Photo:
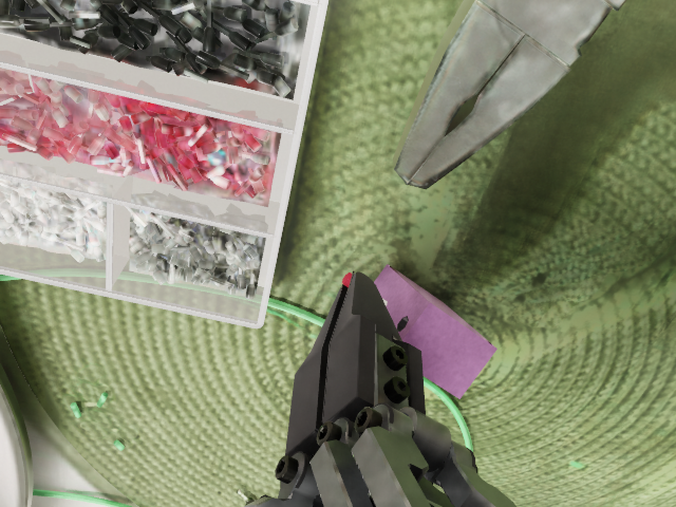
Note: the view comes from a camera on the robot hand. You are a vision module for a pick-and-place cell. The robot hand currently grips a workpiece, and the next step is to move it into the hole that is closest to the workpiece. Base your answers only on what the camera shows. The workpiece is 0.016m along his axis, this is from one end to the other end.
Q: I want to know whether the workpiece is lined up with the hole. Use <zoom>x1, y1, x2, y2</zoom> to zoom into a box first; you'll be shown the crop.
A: <zoom>330, 250, 440, 360</zoom>
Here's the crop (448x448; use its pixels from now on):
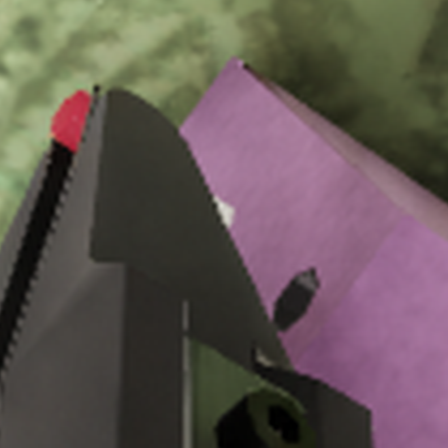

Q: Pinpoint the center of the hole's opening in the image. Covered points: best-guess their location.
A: (294, 300)

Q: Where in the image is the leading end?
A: (224, 224)

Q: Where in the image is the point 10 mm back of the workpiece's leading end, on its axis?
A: (121, 153)

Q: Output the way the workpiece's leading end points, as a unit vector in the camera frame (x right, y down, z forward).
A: [0.78, 0.55, 0.29]

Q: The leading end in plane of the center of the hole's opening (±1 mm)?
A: no

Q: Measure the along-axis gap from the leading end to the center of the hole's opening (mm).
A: 6 mm

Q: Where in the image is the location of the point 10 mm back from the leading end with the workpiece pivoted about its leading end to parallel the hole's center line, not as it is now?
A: (121, 154)

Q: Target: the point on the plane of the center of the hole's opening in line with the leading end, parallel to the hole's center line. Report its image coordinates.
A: (287, 267)

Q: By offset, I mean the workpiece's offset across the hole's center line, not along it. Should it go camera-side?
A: Yes.

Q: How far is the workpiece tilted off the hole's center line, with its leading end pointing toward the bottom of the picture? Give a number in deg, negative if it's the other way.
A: 1
